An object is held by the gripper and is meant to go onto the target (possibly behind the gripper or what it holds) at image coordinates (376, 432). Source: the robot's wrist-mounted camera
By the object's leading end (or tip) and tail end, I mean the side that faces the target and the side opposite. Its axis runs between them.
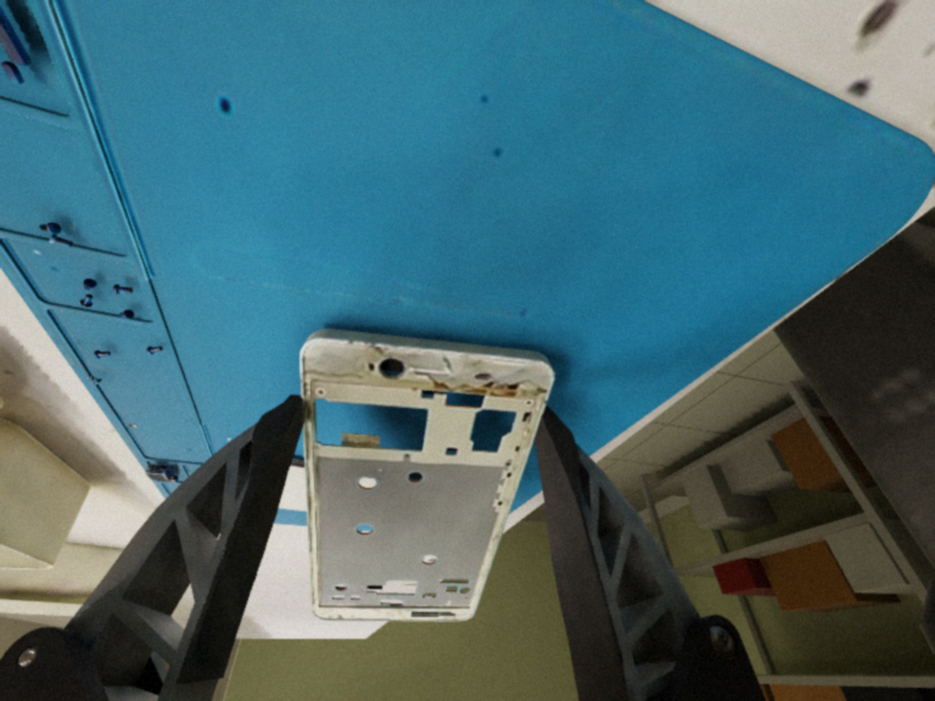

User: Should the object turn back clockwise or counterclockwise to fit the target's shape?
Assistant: clockwise

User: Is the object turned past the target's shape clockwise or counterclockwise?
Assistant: counterclockwise

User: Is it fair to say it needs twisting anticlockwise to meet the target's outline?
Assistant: No

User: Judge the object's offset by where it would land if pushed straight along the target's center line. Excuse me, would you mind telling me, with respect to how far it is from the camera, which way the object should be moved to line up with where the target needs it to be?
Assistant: Nearer the camera

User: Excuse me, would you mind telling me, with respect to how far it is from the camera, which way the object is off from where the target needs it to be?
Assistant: Too far from the camera

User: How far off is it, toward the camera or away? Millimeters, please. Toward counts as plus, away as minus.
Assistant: -2 mm

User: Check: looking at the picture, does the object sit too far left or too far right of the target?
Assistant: Too far right

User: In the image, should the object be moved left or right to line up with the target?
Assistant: Left

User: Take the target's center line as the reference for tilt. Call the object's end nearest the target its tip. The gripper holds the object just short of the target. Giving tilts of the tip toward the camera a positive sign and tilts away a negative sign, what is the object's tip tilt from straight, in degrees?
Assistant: -20.7°

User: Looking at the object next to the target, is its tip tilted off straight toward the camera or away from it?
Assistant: Its tip is tilted off away from the camera.
